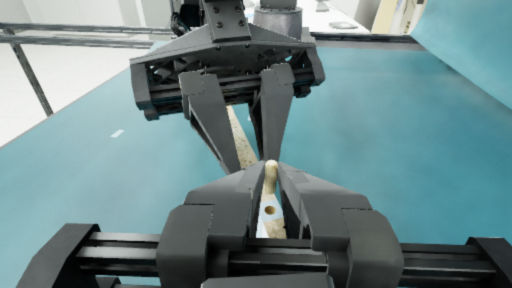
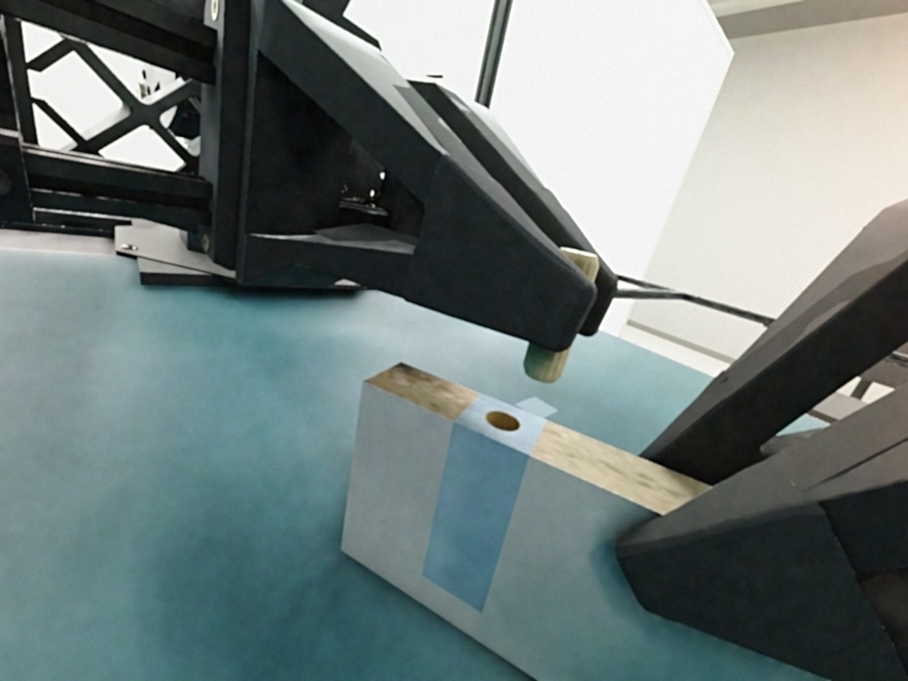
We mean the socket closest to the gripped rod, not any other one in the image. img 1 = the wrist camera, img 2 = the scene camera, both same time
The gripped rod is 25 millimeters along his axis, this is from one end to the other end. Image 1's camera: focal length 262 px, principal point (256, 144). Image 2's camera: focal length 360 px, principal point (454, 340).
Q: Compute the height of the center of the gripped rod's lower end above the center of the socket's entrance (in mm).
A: 13.7
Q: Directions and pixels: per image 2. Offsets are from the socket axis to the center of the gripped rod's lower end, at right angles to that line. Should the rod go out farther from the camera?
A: Yes
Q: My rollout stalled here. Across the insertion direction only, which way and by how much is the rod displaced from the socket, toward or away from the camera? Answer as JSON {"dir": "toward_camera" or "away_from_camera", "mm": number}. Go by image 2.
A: {"dir": "toward_camera", "mm": 1.9}
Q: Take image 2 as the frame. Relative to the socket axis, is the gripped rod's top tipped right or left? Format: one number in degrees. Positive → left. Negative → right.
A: 1
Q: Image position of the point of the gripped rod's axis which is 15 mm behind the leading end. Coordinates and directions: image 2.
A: (562, 304)
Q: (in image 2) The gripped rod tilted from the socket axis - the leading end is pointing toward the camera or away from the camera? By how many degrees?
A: 0 degrees
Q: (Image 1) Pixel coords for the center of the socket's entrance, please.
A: (270, 210)
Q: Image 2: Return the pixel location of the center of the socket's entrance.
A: (502, 420)
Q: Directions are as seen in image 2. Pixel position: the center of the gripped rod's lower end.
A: (540, 375)
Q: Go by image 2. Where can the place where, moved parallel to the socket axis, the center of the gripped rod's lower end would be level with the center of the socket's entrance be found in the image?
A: (521, 432)
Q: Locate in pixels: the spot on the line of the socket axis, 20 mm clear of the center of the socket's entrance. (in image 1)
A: (271, 189)
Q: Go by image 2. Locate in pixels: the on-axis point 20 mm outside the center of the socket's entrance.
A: (528, 337)
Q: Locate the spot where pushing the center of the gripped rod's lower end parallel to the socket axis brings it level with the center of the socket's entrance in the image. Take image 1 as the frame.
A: (269, 204)
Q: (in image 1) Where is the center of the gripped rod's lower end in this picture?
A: (270, 191)
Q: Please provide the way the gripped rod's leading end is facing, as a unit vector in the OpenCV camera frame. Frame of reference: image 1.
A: [-0.01, 0.81, 0.59]
